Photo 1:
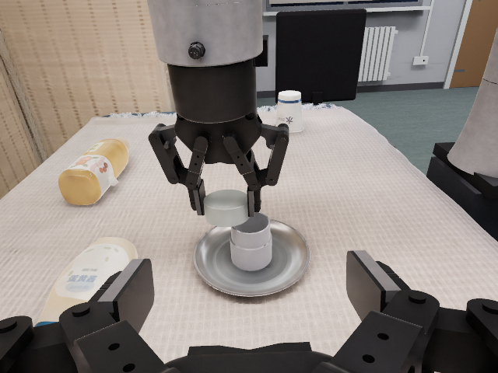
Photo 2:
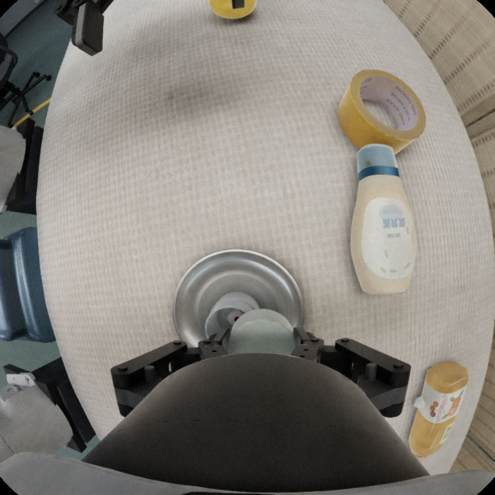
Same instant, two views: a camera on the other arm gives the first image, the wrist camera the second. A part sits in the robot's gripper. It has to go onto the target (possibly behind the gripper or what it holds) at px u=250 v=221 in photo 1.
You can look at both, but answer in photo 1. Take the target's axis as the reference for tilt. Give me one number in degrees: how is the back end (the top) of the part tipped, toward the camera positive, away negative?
-6°
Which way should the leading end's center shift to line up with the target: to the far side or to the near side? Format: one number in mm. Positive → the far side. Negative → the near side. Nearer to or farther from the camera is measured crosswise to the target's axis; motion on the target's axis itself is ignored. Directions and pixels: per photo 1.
-8.6
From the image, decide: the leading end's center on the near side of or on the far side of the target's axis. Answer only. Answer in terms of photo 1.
far side
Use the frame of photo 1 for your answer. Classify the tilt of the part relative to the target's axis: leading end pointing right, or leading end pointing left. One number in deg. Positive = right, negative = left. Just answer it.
-1
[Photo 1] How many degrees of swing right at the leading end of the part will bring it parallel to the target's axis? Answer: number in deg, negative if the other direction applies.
1
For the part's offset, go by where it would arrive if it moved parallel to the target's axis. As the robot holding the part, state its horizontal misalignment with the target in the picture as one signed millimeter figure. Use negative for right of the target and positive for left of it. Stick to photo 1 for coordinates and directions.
+25.6 mm
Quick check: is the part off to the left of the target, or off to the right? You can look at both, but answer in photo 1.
It's off to the left.
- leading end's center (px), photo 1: (227, 215)
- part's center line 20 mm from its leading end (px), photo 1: (226, 200)
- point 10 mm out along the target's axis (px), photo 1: (250, 214)
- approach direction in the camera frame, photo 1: [0.03, 0.87, 0.50]
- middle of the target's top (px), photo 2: (230, 330)
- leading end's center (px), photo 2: (262, 337)
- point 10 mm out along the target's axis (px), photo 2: (228, 334)
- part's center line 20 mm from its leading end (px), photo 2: (261, 349)
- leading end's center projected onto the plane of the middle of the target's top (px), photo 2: (262, 335)
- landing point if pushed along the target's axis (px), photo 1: (227, 218)
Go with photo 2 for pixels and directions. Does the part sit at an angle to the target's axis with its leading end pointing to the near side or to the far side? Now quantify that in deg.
near side, 6 degrees
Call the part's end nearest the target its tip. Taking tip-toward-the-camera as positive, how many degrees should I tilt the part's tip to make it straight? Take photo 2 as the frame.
-6 degrees
